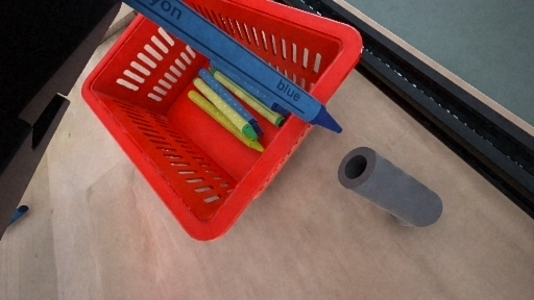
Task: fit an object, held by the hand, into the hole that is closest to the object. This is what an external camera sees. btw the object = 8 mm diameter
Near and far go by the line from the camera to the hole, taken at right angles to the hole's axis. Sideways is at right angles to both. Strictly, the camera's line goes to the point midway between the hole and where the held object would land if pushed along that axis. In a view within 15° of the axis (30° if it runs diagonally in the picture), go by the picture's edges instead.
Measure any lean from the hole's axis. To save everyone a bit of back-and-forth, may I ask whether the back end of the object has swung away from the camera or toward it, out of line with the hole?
Toward
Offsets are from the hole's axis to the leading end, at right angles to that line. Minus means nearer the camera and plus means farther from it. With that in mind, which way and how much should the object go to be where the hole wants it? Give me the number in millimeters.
-5.4 mm
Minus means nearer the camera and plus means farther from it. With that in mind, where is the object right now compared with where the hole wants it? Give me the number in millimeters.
+5.4 mm
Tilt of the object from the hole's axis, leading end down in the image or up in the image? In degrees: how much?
0°
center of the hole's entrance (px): [355, 166]
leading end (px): [340, 131]
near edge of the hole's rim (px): [363, 172]
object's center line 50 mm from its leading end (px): [214, 43]
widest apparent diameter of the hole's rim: 27 px
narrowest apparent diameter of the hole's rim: 19 px
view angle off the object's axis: 54°
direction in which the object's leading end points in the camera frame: [0.81, 0.44, 0.39]
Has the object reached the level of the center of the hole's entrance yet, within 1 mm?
no
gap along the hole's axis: 0.0101 m
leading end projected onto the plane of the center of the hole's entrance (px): [359, 144]
